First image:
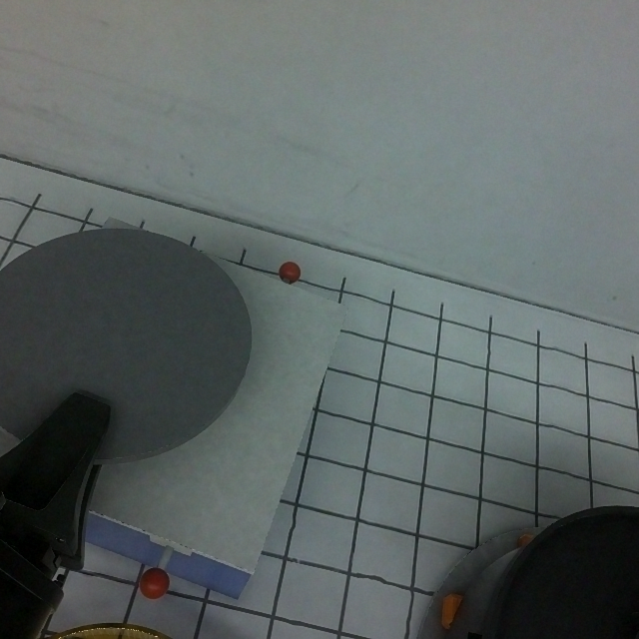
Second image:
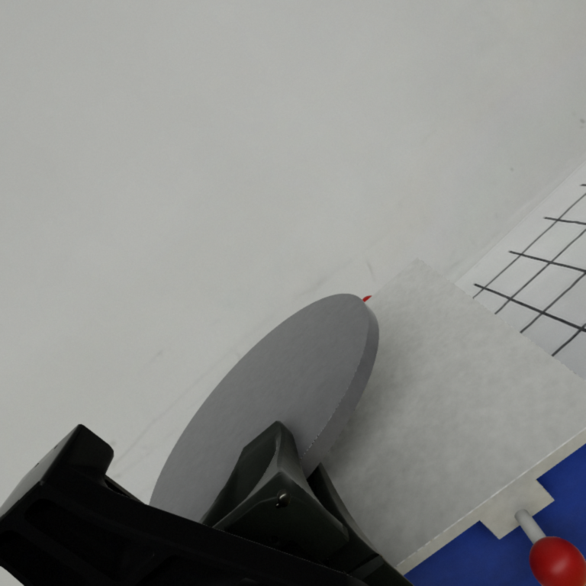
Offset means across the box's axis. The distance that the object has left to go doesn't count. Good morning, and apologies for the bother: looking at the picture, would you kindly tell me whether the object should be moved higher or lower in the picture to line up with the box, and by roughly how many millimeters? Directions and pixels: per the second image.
Higher, by 31.3 mm

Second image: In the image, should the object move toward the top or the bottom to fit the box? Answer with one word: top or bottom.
top

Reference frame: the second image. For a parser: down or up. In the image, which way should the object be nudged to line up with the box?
up

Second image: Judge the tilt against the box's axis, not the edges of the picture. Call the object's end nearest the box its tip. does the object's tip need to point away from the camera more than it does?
yes

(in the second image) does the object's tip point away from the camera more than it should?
no
